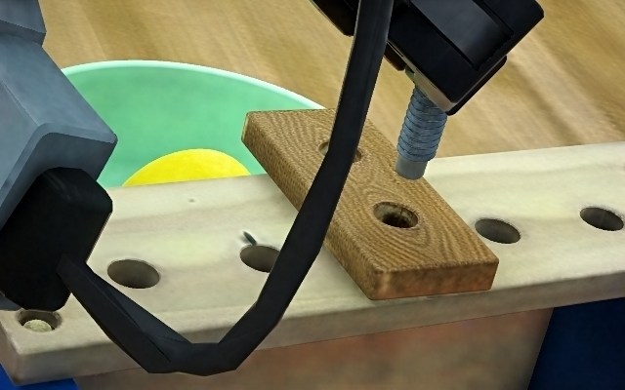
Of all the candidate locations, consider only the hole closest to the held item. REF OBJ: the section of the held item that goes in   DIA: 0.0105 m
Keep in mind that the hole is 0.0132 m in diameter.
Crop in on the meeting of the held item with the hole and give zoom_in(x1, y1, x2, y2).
zoom_in(270, 80, 510, 320)
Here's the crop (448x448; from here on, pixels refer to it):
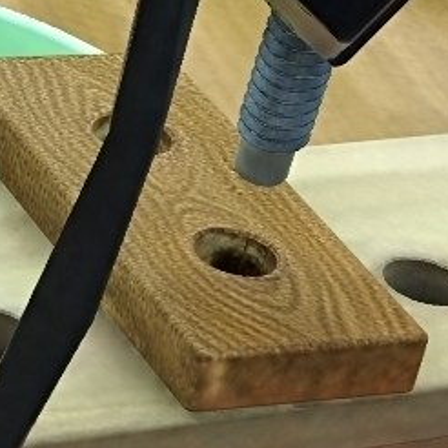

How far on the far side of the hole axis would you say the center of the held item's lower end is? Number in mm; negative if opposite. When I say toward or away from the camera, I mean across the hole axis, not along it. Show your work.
Leading end at [260, 170], hole at [235, 251]
Gap along the axis ≈ 15.5 mm
Pushed straight in, it lands at [236, 257]
Its miss has a component of 5.3 px toward the camera
Scale that way ≈ 3.15 px/mm
Offset = 5.3 / 3.15 = 1.7 mm
Answer: -1.7

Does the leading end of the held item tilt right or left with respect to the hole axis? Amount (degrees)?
Left, 2 degrees

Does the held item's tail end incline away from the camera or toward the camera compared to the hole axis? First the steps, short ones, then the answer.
Leading end at [260, 170]
20 mm back along its center line: [292, 67]
If it were straight, that would be at [291, 53]
The difference has a component of 11.1 px toward the camera
At about 2.92 px/mm, that's 11.1 / 2.92 = 3.8 mm
Its tail end leans asin(3.8 / 20) = 11° that way, so its leading end points away from the camera
Answer: Toward

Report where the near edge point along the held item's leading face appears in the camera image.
[255, 187]

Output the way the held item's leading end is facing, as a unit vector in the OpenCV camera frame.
[-0.20, 0.74, 0.64]
